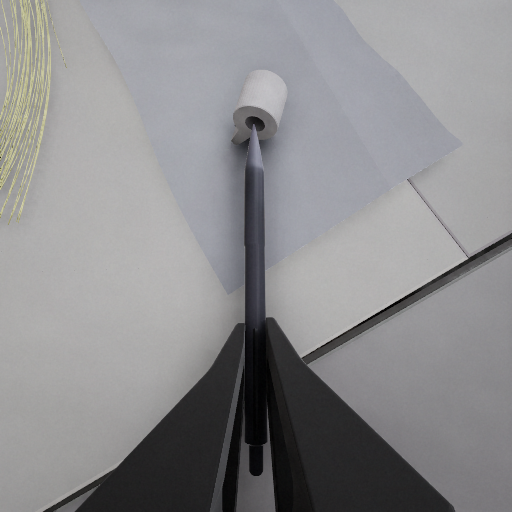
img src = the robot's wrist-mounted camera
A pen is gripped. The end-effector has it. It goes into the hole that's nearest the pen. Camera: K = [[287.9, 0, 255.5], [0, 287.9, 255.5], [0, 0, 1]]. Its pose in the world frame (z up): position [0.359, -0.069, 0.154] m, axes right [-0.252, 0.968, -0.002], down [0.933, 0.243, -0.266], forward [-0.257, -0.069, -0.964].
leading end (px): [253, 124]
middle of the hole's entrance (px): [255, 124]
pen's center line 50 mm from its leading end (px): [254, 223]
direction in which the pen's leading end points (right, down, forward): [-0.01, -0.96, 0.27]
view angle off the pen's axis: 50.0°
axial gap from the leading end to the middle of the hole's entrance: 1.9 mm
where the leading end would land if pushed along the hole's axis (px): [254, 121]
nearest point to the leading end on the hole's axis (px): [254, 127]
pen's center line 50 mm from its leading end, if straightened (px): [224, 219]

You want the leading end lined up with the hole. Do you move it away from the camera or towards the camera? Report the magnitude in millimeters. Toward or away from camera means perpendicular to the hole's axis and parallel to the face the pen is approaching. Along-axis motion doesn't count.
away, 1.9 mm

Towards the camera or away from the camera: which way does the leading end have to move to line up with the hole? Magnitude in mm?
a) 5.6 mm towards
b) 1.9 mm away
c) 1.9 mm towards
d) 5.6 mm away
b

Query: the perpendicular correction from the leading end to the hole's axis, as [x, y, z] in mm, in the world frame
[0.0, 0.1, -2.0]

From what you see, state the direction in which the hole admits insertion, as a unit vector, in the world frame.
[-1.00, 0.00, 0.00]

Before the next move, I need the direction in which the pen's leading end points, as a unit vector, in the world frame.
[-0.97, -0.26, 0.00]

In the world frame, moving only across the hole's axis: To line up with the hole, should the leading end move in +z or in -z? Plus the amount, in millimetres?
-z, 2.0 mm

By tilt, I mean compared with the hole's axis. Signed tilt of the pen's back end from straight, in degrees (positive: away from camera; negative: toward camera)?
-3.4°

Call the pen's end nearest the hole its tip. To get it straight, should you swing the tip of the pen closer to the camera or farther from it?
closer

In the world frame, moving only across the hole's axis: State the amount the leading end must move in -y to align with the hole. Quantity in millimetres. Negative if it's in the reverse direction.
-0.1
